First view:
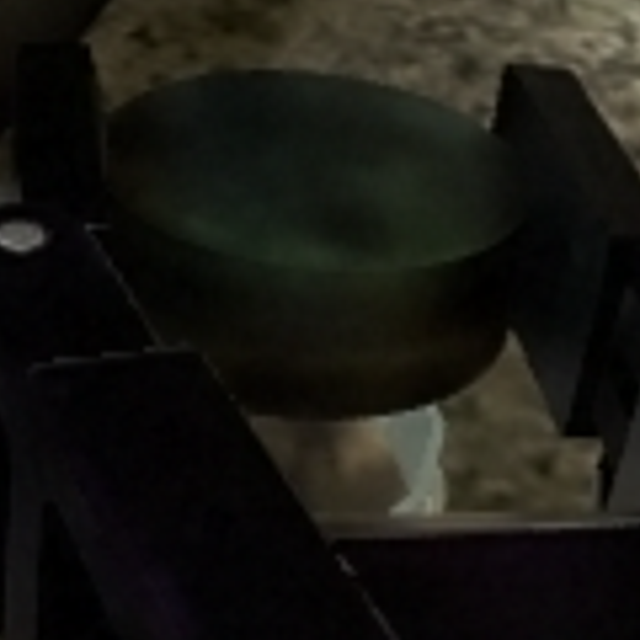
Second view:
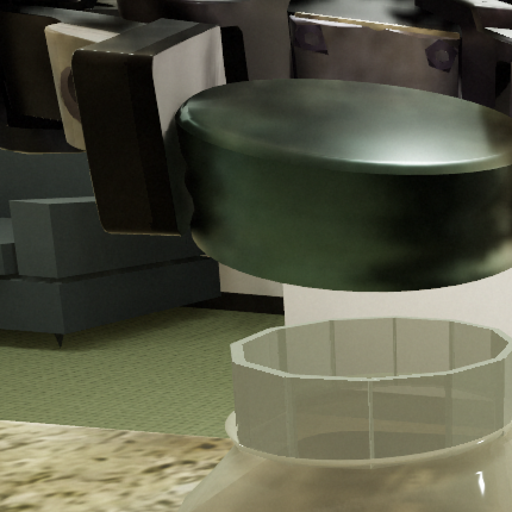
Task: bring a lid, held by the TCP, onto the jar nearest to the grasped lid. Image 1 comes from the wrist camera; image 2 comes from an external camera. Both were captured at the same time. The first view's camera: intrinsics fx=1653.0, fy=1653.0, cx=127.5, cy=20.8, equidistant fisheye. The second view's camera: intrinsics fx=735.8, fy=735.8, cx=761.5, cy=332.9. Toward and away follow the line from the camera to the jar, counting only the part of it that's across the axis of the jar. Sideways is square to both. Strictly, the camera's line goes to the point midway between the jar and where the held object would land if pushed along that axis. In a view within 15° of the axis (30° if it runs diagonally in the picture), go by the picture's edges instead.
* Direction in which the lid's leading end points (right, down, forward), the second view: [-0.19, 0.88, 0.44]

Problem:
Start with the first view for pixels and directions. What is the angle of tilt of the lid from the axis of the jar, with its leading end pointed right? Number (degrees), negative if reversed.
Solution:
3
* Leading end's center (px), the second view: (379, 227)
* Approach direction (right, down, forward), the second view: [-0.09, 0.97, 0.22]
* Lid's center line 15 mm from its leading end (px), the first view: (309, 162)
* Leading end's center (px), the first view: (292, 297)
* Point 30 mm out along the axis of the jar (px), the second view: (379, 142)
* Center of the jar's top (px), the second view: (384, 343)
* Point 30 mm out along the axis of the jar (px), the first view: (308, 208)
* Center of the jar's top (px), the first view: (267, 414)
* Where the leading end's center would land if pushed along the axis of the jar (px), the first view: (268, 412)
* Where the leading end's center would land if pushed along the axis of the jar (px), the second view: (382, 343)
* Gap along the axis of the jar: 18 mm
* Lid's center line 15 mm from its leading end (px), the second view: (375, 125)

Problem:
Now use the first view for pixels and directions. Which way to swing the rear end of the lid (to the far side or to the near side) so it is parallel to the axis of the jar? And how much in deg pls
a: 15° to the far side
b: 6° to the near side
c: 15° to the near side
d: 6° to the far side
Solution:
c

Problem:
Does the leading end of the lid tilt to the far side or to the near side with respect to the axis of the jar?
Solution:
Near side

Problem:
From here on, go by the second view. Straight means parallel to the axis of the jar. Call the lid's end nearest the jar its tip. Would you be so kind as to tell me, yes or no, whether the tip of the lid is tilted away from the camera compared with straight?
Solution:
Yes

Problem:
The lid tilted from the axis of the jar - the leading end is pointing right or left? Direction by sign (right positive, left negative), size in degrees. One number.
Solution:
1
